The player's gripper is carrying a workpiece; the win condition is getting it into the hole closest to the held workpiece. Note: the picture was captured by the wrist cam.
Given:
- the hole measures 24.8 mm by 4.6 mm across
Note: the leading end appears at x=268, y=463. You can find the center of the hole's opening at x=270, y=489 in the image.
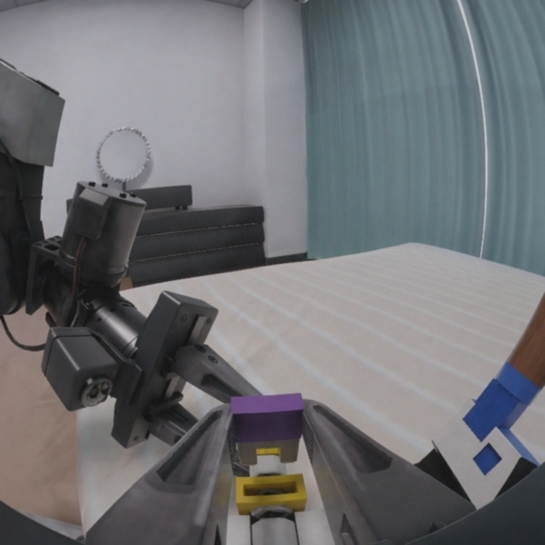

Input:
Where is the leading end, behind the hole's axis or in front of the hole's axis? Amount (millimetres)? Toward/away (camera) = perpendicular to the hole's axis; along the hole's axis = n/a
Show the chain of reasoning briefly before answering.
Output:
Leading end at x=268, y=463, hole at x=270, y=489
Gap along the axis ≈ 14.9 mm
Pushed straight in, it lands at x=269, y=478
Its miss has a component of 10.9 px away from the viewer
Scale that way ≈ 1.71 px/mm
Offset = 10.9 / 1.71 = 6.4 mm
Answer: behind, 6.4 mm
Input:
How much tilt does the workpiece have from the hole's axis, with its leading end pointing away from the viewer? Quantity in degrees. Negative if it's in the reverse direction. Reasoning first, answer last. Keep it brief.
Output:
If it were straight, the workpiece would be seen about 32° from end-on
It's seen about 29° from end-on
Its top leans 32 - 29 = 3° toward the viewer, so its leading end points away from the viewer
Answer: +3
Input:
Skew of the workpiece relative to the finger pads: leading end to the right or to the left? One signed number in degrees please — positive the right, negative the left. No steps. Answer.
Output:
0
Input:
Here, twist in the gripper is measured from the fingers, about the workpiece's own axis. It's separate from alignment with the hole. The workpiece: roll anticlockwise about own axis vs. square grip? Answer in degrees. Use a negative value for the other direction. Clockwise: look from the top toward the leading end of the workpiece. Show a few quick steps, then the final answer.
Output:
Across its leading end, its midline runs from x=242, y=464 to x=294, y=460
Square in the fingers, that would run from x=242, y=463 to x=294, y=461
So it's rolled about 1° anticlockwise
Answer: +1
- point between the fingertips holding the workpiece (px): x=267, y=415
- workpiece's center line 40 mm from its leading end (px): x=267, y=407
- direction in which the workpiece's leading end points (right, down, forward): [0.00, 0.94, 0.35]
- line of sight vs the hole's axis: 27°
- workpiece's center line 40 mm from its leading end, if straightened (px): x=266, y=402
